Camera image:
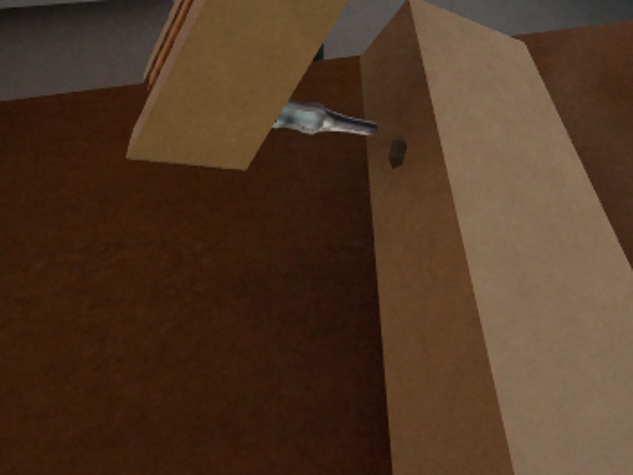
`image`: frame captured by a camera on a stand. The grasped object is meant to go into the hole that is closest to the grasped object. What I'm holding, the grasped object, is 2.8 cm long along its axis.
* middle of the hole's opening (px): (397, 151)
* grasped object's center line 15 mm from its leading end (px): (287, 113)
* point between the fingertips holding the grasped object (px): (194, 110)
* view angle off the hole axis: 58°
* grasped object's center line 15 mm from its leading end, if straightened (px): (287, 108)
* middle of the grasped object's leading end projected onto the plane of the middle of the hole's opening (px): (405, 136)
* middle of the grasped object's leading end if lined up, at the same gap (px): (366, 144)
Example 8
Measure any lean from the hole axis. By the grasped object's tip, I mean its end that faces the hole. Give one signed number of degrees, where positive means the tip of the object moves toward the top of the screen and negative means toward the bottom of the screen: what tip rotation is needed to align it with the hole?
-3
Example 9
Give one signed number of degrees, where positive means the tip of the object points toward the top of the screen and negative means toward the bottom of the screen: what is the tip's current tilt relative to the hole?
3
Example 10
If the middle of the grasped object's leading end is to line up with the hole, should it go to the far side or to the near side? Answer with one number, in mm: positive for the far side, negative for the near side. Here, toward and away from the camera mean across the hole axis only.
1.5
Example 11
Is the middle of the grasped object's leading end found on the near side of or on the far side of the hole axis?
near side
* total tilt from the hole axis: 4°
